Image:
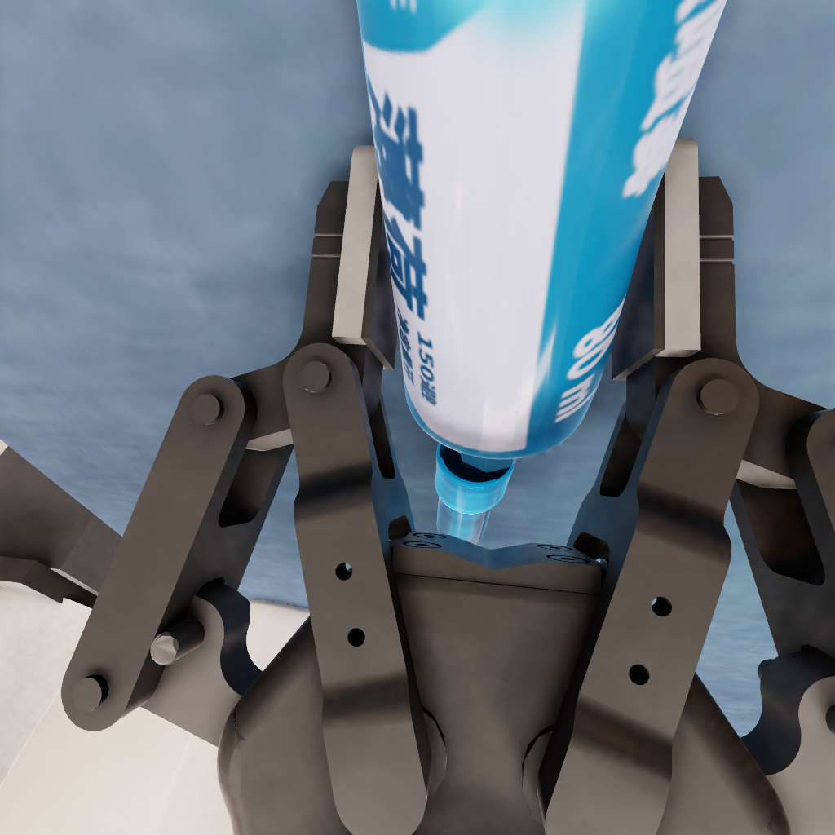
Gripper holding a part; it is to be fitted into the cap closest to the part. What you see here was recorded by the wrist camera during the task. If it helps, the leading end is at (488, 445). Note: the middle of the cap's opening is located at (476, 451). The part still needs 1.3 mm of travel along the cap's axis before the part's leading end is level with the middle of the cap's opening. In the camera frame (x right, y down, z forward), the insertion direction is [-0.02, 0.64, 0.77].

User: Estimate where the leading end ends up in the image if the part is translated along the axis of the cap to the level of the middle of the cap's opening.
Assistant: (488, 447)

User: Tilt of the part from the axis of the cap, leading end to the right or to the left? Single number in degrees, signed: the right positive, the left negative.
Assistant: +5

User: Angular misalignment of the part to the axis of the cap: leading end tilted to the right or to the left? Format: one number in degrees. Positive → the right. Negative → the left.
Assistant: +5

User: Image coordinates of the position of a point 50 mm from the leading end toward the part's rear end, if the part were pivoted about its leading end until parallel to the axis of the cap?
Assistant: (523, 299)

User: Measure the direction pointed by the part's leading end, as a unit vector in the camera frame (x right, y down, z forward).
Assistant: [0.06, 0.64, 0.76]

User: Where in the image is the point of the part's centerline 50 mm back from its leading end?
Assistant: (502, 298)

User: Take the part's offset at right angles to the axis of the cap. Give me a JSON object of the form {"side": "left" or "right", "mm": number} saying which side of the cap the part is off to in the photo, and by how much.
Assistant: {"side": "right", "mm": 3}

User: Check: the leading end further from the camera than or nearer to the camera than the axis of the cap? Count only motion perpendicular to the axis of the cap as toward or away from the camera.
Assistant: further

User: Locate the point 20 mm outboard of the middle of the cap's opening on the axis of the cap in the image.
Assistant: (485, 405)

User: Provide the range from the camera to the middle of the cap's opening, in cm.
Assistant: 13.1 cm
